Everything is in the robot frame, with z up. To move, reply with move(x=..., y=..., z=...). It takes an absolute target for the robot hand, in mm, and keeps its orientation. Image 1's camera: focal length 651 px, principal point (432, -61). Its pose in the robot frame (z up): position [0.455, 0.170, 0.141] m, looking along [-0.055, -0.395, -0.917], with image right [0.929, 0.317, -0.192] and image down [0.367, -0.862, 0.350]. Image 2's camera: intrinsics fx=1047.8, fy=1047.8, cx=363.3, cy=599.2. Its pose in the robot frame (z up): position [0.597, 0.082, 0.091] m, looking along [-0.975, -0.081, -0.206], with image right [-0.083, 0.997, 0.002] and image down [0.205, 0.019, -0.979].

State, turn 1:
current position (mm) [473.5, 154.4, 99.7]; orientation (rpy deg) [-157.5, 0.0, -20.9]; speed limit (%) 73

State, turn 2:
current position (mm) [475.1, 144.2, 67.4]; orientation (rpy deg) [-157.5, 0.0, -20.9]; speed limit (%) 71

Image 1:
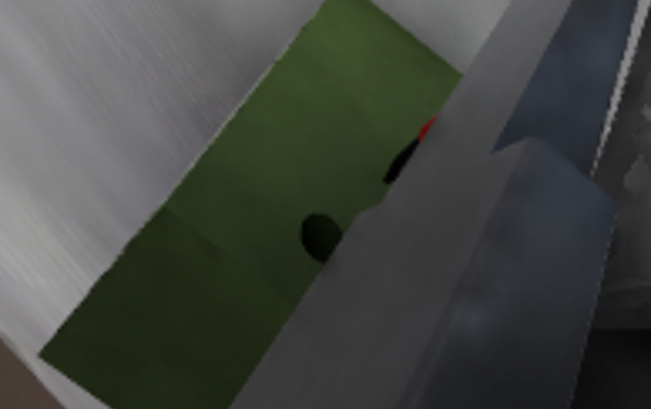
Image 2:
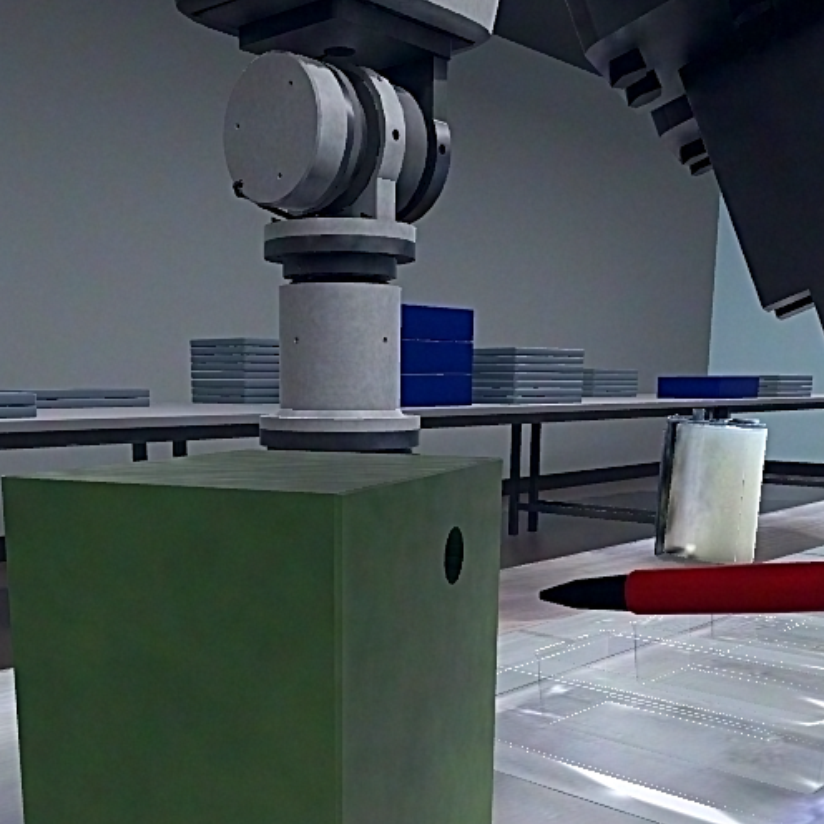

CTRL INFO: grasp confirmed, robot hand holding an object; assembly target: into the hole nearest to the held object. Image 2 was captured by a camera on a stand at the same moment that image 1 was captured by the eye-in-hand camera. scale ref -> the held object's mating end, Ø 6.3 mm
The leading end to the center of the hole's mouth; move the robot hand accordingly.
move(x=469.1, y=132.4, z=71.7)

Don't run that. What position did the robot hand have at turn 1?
[473.5, 154.4, 99.7]

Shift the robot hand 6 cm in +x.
move(x=535.1, y=144.2, z=67.4)
